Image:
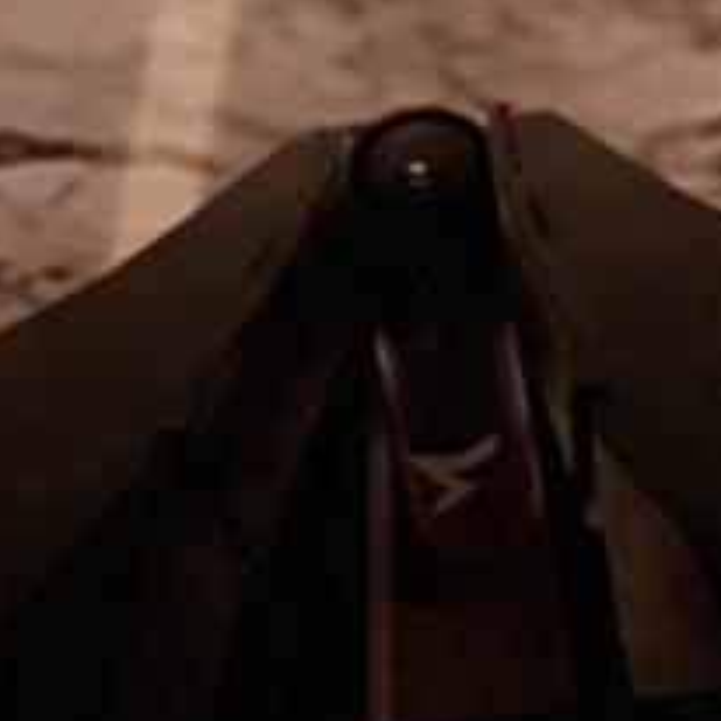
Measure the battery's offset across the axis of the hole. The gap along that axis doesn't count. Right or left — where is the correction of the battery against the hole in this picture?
Left

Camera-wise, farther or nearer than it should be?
Farther

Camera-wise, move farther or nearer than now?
Nearer

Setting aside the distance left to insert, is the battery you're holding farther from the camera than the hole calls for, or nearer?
Farther
